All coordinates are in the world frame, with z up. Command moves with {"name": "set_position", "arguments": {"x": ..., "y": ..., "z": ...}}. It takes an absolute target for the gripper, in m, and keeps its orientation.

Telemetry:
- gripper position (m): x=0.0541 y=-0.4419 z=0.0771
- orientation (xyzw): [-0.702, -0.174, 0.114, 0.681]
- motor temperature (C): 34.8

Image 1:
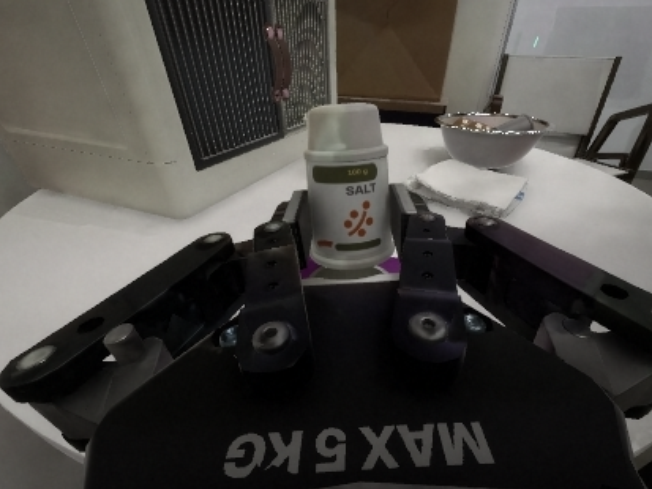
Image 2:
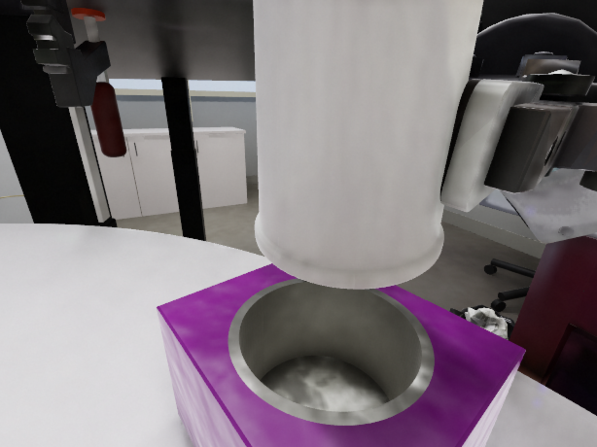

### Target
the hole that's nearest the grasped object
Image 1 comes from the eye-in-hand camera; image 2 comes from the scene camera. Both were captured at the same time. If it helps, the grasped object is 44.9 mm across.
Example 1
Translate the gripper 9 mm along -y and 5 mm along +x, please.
{"name": "set_position", "arguments": {"x": 0.0591, "y": -0.4509, "z": 0.0771}}
